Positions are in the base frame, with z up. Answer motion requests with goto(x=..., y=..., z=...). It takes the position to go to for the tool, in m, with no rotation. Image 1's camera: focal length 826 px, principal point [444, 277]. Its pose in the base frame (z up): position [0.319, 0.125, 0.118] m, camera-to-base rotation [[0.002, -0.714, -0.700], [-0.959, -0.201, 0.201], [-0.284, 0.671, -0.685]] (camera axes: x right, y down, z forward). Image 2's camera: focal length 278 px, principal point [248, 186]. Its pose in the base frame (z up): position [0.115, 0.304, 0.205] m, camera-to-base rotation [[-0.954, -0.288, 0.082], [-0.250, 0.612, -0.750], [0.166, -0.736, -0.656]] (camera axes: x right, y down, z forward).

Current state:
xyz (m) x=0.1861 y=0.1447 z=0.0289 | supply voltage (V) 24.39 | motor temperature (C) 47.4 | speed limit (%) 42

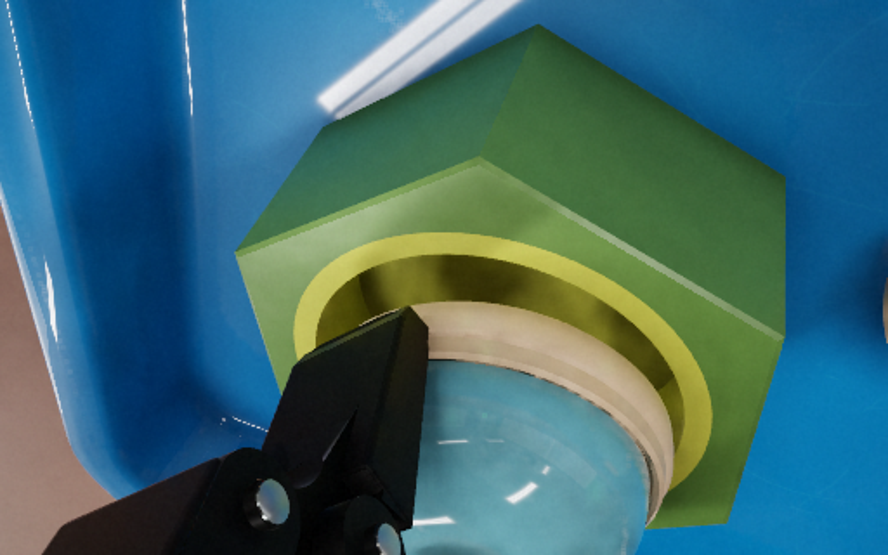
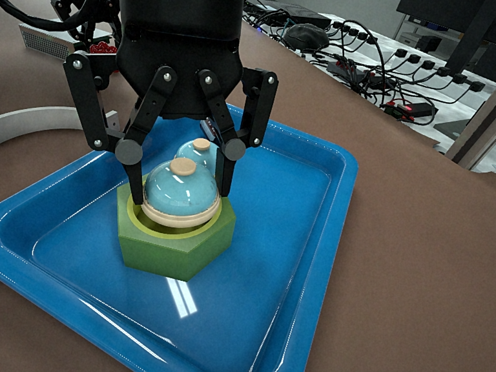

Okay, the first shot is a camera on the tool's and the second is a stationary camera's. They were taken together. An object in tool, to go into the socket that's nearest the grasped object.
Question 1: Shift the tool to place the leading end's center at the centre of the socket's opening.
goto(x=0.1901, y=0.1459, z=0.0265)
